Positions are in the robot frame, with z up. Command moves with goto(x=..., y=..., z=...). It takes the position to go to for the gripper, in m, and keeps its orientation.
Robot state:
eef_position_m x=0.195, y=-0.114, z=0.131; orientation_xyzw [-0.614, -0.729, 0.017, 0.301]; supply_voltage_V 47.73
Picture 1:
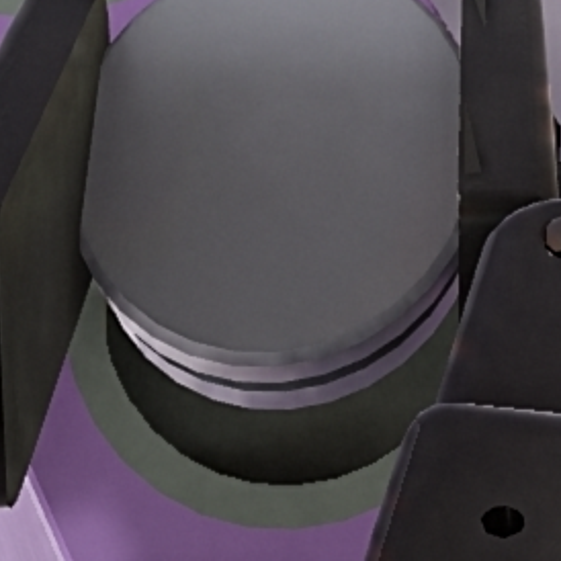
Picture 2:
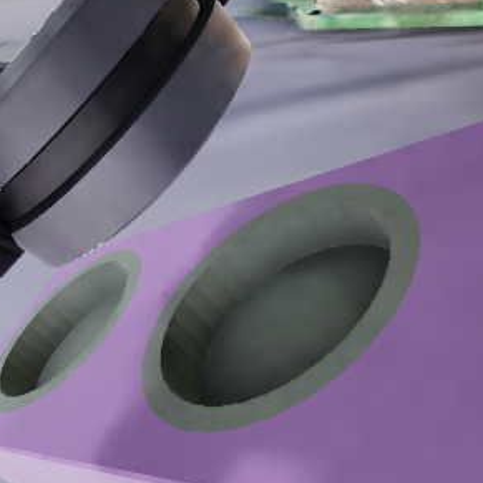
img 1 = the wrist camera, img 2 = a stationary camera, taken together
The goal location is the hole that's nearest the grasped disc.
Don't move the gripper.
goto(x=0.195, y=-0.114, z=0.131)
